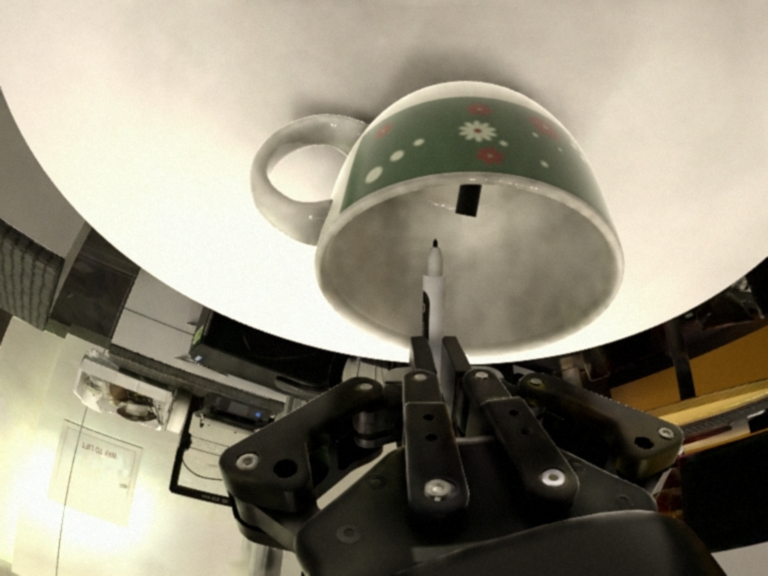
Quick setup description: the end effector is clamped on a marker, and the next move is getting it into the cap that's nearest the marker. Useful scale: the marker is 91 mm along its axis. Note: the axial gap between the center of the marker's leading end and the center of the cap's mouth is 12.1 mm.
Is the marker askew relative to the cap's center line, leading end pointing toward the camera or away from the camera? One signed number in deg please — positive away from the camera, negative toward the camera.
4
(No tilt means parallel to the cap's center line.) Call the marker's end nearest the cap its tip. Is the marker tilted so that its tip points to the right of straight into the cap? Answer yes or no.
no
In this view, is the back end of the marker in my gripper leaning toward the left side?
No
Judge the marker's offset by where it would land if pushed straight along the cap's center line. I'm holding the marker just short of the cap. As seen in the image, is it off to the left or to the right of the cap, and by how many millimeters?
To the left, 11.2 mm
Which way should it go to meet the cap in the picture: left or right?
Right
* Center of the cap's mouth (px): (465, 215)
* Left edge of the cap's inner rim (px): (457, 213)
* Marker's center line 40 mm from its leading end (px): (433, 330)
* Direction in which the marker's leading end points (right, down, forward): [0.01, -0.99, -0.12]
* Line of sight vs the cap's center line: 89 degrees
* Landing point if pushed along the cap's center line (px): (440, 210)
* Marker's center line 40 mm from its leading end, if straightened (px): (418, 326)
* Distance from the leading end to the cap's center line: 0.0171 m
